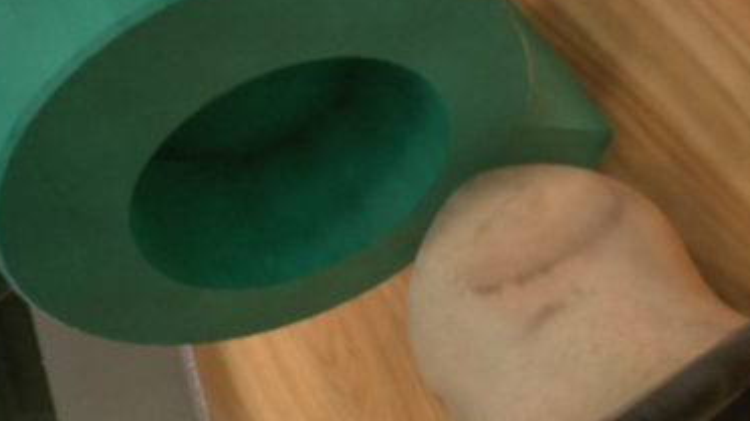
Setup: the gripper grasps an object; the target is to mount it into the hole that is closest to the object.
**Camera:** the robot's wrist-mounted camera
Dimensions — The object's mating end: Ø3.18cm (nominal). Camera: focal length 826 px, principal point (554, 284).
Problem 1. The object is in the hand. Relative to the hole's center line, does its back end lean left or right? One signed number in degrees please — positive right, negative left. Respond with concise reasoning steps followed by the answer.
Leading end at (473, 186)
20 mm back along its center line: (560, 323)
If it were straight, that would be at (563, 320)
The difference has a component of 3.8 px left
At about 9.15 px/mm, that's 3.8 / 9.15 = 0.4 mm
Its back end leans asin(0.4 / 20) = 1° that way, so its leading end points right
Answer: -1

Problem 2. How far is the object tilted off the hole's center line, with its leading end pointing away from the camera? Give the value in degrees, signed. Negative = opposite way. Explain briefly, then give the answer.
Leading end at (473, 186)
20 mm back along its center line: (560, 323)
If it were straight, that would be at (563, 320)
The difference has a component of 1.1 px away from the camera
At about 3.08 px/mm, that's 1.1 / 3.08 = 0.4 mm
Its back end leans asin(0.4 / 20) = 1° that way, so its leading end points towards the camera
Answer: -1

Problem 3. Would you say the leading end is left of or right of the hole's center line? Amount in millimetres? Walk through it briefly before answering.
Leading end at (473, 186), hole at (304, 186)
Gap along the axis ≈ 1.4 mm
Pushed straight in, it lands at (468, 177)
Its miss has a component of 142.7 px right
Scale that way ≈ 9.23 px/mm
Offset = 142.7 / 9.23 = 15.5 mm
Answer: Right, 15.5 mm

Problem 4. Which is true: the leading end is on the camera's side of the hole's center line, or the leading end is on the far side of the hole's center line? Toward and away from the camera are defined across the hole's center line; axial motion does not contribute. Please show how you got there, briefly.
Leading end at (473, 186), hole at (304, 186)
Gap along the axis ≈ 1.4 mm
Pushed straight in, it lands at (468, 177)
Its miss has a component of 75.7 px away from the camera
Scale that way ≈ 5.13 px/mm
Offset = 75.7 / 5.13 = 14.8 mm
Answer: Far side

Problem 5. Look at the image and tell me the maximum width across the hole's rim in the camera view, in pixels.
340 px

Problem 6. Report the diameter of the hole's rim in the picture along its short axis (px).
202 px

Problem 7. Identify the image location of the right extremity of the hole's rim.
(444, 104)

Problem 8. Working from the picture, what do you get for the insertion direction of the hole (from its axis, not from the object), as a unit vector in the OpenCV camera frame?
[-0.52, -0.77, 0.37]

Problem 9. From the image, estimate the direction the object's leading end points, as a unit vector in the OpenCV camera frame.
[-0.51, -0.79, 0.35]

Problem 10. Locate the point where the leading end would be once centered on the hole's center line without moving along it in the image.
(310, 196)
